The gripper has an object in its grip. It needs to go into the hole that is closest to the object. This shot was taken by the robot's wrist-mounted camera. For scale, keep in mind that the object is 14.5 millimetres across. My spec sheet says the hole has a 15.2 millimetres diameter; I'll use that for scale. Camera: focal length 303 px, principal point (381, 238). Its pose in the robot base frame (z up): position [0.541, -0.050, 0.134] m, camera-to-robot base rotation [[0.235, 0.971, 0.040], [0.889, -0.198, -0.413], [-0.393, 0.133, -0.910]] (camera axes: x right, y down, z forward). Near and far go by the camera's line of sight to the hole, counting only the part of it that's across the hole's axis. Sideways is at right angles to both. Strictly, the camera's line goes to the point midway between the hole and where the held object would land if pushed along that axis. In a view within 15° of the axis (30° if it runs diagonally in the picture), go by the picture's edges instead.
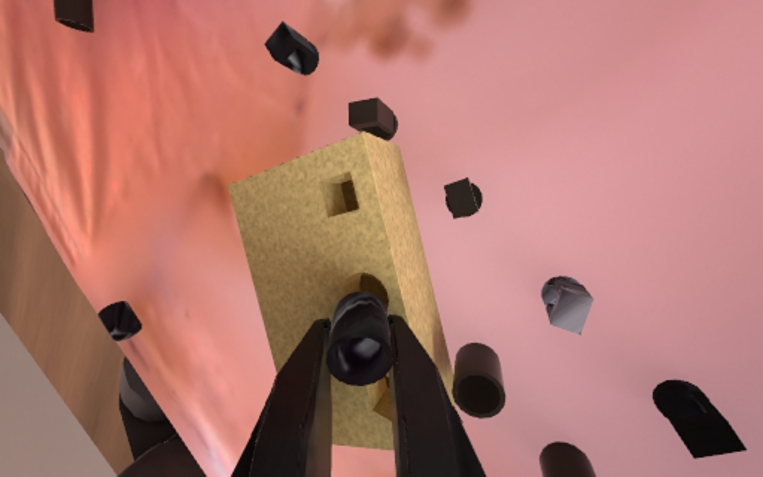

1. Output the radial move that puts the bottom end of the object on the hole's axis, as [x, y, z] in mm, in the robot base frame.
[-2.3, 0.4, 0.0]

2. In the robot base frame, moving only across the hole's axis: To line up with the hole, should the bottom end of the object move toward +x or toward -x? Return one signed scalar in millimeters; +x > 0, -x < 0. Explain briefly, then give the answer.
Move toward the bottom of the picture ≈ -2.0 mm, along [0.91, 0.42, 0.00]
Move further from the camera ≈ -1.3 mm, along [0.42, -0.91, 0.00]
x: -2.0 × 0.91 + -1.3 × 0.42 = -2.4 mm
=> -2.4

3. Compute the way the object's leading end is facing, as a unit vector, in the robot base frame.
[-0.30, -0.37, -0.88]

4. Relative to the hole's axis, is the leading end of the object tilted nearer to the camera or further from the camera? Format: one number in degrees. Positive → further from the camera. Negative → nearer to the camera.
13

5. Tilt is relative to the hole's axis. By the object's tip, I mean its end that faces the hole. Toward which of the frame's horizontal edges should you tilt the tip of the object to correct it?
Toward the bottom edge

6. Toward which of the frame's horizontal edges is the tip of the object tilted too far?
Toward the top edge
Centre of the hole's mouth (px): (364, 298)
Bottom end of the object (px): (360, 309)
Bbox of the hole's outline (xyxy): [340, 272, 389, 324]
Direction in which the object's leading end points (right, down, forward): [-0.05, -0.33, 0.94]
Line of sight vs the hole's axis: 32 deg
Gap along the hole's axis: 2.7 mm
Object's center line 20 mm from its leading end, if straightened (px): (319, 340)
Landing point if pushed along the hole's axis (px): (365, 306)
